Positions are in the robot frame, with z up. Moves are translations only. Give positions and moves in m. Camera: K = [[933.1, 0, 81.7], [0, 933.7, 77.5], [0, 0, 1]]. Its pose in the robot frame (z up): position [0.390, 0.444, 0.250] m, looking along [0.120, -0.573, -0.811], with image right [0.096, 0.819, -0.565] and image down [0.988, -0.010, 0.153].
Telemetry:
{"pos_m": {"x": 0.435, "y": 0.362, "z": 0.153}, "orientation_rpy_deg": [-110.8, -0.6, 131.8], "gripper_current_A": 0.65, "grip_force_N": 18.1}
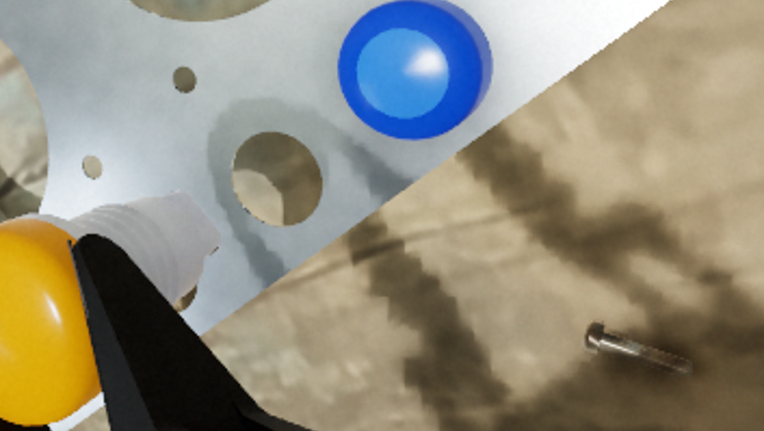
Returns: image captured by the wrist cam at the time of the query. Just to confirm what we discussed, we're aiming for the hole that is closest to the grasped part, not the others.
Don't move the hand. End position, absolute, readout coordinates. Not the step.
{"x": 0.435, "y": 0.362, "z": 0.153}
